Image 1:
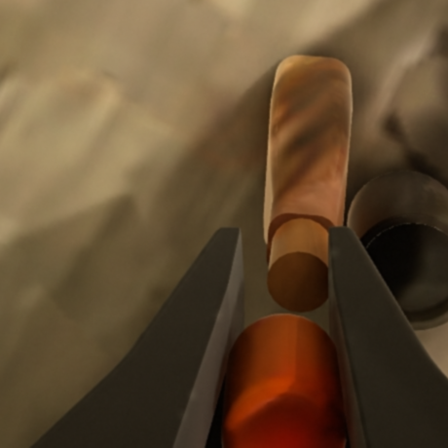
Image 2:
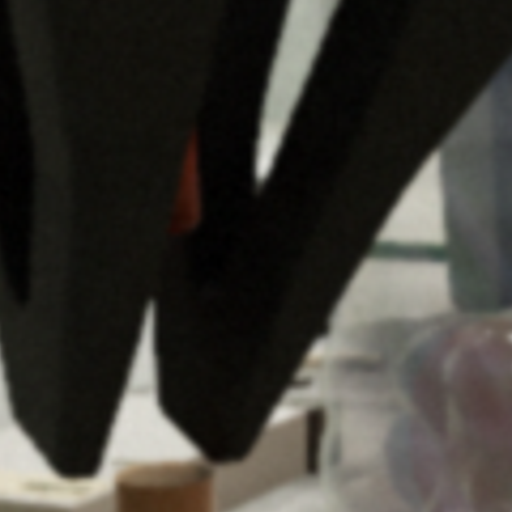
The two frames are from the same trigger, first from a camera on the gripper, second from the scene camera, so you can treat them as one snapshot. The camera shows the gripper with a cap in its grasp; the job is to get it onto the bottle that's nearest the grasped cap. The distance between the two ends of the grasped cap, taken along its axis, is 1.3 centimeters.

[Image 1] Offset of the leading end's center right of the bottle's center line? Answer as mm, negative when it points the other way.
-1.2
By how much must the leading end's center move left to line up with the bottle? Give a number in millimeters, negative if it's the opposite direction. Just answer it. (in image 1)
-1.2
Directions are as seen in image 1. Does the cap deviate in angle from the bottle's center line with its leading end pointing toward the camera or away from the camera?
away
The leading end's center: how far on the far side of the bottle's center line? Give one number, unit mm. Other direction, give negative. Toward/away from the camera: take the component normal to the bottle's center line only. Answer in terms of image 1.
-4.1
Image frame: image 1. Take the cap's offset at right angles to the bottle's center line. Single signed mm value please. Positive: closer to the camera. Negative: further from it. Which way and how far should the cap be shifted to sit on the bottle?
-4.1
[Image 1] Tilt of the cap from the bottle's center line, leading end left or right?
left
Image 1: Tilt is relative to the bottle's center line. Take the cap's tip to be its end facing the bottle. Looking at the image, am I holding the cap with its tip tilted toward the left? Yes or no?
Yes
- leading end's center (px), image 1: [283, 364]
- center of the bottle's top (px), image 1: [299, 282]
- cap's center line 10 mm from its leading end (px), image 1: [283, 422]
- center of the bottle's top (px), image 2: [164, 473]
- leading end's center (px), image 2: [131, 231]
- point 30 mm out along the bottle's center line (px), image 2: [155, 150]
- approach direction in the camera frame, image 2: [0.02, 1.00, 0.07]
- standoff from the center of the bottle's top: 22.3 mm
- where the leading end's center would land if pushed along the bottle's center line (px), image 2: [138, 465]
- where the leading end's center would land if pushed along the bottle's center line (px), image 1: [293, 255]
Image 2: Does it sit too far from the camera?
Yes.
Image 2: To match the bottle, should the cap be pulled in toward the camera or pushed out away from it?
Pulled in
